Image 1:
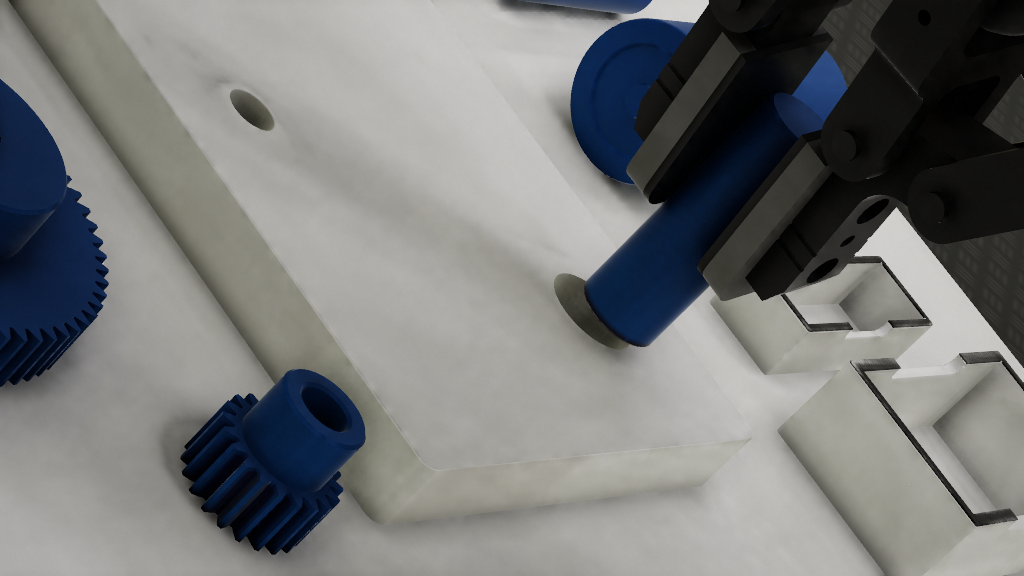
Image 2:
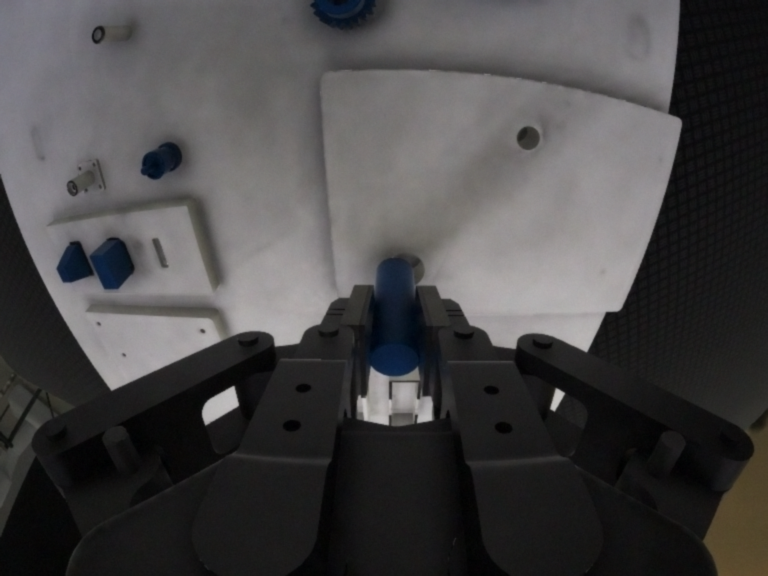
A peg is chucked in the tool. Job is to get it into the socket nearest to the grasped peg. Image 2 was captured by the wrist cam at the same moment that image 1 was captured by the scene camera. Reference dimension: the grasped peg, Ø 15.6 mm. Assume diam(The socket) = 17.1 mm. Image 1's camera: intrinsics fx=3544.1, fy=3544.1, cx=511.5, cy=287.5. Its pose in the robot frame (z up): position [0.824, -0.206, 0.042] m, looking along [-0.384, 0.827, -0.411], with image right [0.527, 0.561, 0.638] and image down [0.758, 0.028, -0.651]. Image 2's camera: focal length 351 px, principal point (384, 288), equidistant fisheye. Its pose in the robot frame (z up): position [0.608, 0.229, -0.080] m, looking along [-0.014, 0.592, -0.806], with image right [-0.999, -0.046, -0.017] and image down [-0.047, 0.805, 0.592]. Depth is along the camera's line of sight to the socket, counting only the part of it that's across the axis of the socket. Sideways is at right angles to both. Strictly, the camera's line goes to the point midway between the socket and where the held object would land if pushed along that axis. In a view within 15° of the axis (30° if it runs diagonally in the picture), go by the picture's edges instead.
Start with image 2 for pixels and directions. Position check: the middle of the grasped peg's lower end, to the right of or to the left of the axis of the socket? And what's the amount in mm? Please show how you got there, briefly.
Leading end at (394, 273), socket at (404, 271)
Gap along the axis ≈ 4.1 mm
Pushed straight in, it lands at (394, 267)
Its miss has a component of 9.7 px to the left
Scale that way ≈ 2.36 px/mm
Offset = 9.7 / 2.36 = 4.1 mm
=> 4.1 mm left
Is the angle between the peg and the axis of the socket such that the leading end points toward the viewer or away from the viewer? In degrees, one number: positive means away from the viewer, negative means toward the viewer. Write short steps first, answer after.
Leading end at (394, 273)
30 mm back along its center line: (394, 320)
If it were straight, that would be at (395, 321)
The difference has a component of 1.3 px toward the viewer
At about 2.16 px/mm, that's 1.3 / 2.16 = 0.6 mm
Its rear end leans asin(0.6 / 30) = 1° that way, so its leading end points away from the viewer
=> 1
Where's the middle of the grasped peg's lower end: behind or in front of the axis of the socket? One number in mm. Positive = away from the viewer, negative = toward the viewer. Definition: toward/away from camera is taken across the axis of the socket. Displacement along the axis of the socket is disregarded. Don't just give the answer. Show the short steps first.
Image 2: leading end at (394, 273), socket at (404, 271)
Image 1: leading end at (616, 314), socket at (592, 310)
Let g be the gap along the axis, d the offset away from image 2's camera, and s the offset to the right in image 2
s ≈ -4.1 mm
In image 2 it looks 0.6 mm out along the axis: 0.55 g + 0.83 d + 0.02 s = 0.6
In image 1 it looks 2.5 mm out along the axis: 0.92 g + 0.38 d + 0.12 s = 2.5
Solving: g = 4.0 mm, d = -1.8 mm
=> -1.8
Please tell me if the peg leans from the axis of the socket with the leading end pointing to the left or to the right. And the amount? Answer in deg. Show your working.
Leading end at (394, 273)
30 mm back along its center line: (394, 320)
If it were straight, that would be at (395, 321)
The difference has a component of 0.6 px to the left
At about 2.9 px/mm, that's 0.6 / 2.9 = 0.2 mm
Its rear end leans asin(0.2 / 30) = 0° that way
=> 0°
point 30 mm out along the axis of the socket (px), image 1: (706, 196)
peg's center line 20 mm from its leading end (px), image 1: (692, 238)
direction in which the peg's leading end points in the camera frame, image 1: [-0.63, 0.64, 0.43]
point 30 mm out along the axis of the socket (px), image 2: (407, 317)
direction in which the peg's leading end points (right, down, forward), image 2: [0.03, -0.58, 0.82]
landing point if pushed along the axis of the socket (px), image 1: (601, 329)
